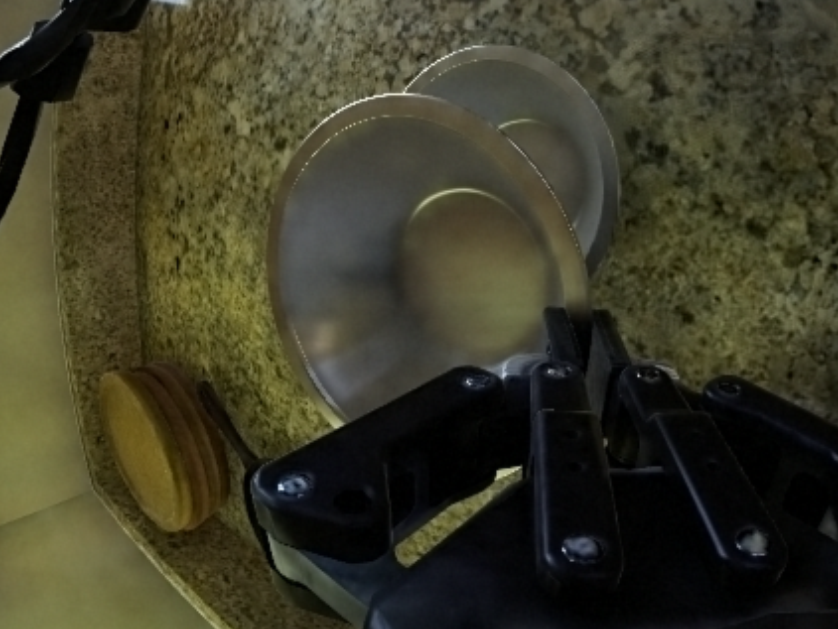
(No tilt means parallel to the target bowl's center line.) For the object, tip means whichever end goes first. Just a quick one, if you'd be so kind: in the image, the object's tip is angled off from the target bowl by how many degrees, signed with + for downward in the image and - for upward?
-1.7°
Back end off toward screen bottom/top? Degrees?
Toward screen bottom, 1.7°
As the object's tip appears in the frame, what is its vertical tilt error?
Tip tilted up
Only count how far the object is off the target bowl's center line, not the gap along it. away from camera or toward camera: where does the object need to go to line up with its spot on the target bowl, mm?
away from camera, 15.5 mm
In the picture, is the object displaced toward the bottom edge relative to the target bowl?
Yes
